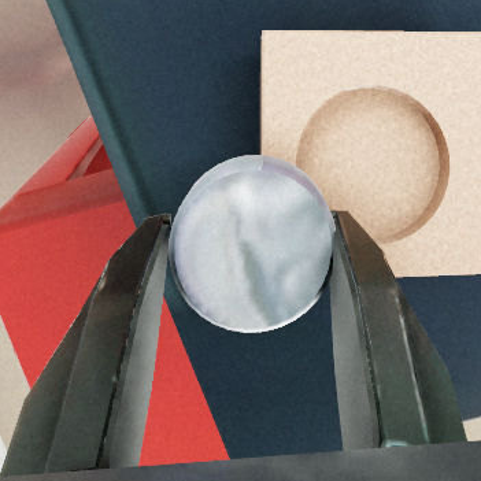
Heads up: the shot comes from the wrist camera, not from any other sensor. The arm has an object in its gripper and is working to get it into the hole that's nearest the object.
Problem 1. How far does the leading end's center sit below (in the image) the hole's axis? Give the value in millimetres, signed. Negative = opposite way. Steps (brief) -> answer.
Leading end at (254, 231), hole at (373, 163)
Gap along the axis ≈ 3.9 mm
Pushed straight in, it lands at (254, 228)
Its miss has a component of 63.9 px toward the bottom of the picture
Scale that way ≈ 4.09 px/mm
Offset = 63.9 / 4.09 = 15.6 mm
Answer: 15.6
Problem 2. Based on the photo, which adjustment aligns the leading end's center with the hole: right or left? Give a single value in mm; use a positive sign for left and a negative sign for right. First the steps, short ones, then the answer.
Leading end at (254, 231), hole at (373, 163)
Gap along the axis ≈ 3.9 mm
Pushed straight in, it lands at (254, 228)
Its miss has a component of 119.5 px left
Scale that way ≈ 3.95 px/mm
Offset = 119.5 / 3.95 = 30.3 mm
Answer: -30.3
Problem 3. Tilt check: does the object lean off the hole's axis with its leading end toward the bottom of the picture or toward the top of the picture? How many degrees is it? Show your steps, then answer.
Leading end at (254, 231)
10 mm back along its center line: (254, 244)
If it were straight, that would be at (254, 238)
The difference has a component of 5.4 px toward the bottom of the picture
At about 4.71 px/mm, that's 5.4 / 4.71 = 1.1 mm
Its tail end leans asin(1.1 / 10) = 6° that way, so its leading end points toward the top of the picture
Answer: 6° up
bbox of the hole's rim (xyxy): [296, 85, 449, 244]
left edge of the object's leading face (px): (176, 232)
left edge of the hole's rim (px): (295, 163)
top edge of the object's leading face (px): (255, 154)
